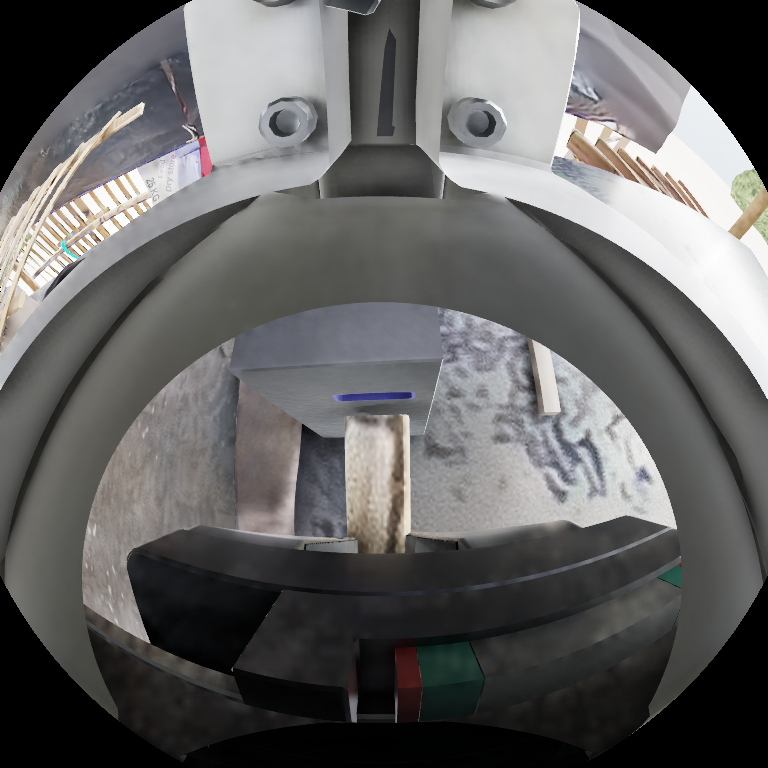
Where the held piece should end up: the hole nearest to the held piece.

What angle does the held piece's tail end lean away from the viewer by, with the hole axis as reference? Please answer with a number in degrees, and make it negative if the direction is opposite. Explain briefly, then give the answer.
If it were straight, the held piece would be seen about 76° from end-on
It's seen about 88° from end-on
Its tail end leans 88 - 76 = 12° away from the viewer, so its leading end points toward the viewer
So: 12

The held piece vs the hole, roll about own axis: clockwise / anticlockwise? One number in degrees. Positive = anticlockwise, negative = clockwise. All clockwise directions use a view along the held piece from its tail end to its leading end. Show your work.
Across its leading end, its midline runs from (347, 416) to (406, 414)
Matched to the hole, that would run from (342, 416) to (409, 414)
So it's rolled about 22° anticlockwise
So: 22

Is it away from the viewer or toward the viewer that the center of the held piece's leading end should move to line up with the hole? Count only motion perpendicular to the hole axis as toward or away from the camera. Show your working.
Leading end at (375, 415), hole at (373, 396)
Gap along the axis ≈ 3.8 mm
Pushed straight in, it lands at (375, 404)
Its miss has a component of 7.9 px away from the viewer
Scale that way ≈ 0.94 px/mm
Offset = 7.9 / 0.94 = 8.4 mm
So: toward

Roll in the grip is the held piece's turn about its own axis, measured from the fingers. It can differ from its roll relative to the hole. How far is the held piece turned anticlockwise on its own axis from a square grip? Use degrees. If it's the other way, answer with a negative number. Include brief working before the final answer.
Across its leading end, its midline runs from (347, 416) to (406, 414)
Square in the fingers, that would run from (341, 416) to (408, 415)
So it's rolled about 27° anticlockwise
So: 27

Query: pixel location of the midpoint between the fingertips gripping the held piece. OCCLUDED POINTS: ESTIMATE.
(380, 550)

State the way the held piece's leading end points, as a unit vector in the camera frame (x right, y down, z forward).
[-0.02, -0.99, 0.14]

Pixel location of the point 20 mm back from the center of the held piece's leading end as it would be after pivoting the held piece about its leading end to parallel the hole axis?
(375, 477)
